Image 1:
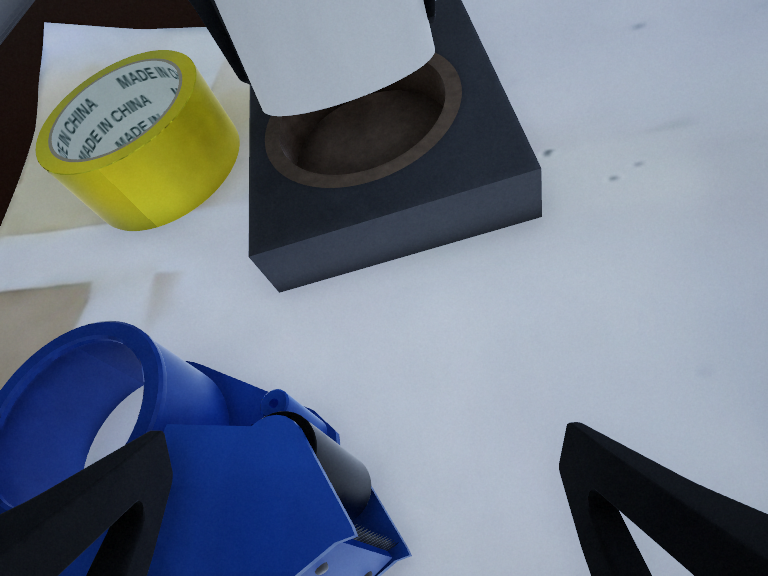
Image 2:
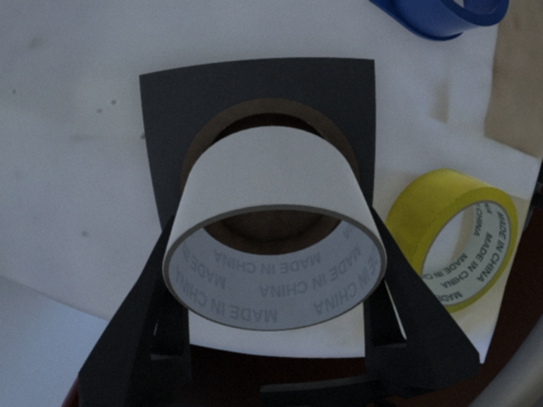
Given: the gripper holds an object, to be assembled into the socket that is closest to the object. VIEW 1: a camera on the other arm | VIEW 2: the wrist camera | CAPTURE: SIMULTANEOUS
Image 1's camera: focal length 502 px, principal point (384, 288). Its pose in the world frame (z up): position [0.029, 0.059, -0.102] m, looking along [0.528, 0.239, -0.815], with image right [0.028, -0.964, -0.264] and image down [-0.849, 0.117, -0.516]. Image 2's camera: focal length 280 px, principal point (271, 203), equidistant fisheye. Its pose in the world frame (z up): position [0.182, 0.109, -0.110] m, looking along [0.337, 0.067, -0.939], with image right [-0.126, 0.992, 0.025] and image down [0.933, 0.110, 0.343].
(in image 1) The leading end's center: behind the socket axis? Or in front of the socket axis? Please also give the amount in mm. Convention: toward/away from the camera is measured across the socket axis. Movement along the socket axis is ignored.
0.6 mm behind
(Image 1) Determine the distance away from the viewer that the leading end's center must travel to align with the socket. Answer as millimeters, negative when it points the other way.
-0.6
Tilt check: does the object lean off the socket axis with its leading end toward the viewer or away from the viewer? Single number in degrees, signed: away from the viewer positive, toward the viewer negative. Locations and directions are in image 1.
-20.8
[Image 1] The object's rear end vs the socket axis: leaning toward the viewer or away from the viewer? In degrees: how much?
20.8° away
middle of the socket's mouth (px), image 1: (359, 109)
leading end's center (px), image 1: (347, 78)
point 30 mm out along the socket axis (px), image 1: (337, 53)
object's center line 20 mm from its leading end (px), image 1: (331, 30)
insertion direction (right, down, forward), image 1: [0.26, 0.52, 0.81]
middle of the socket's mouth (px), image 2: (270, 192)
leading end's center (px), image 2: (271, 204)
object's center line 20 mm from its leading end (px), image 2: (273, 236)
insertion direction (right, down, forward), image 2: [-0.03, -0.34, 0.94]
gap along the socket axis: 17.2 mm
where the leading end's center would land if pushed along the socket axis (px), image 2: (270, 193)
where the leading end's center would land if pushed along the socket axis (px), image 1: (358, 109)
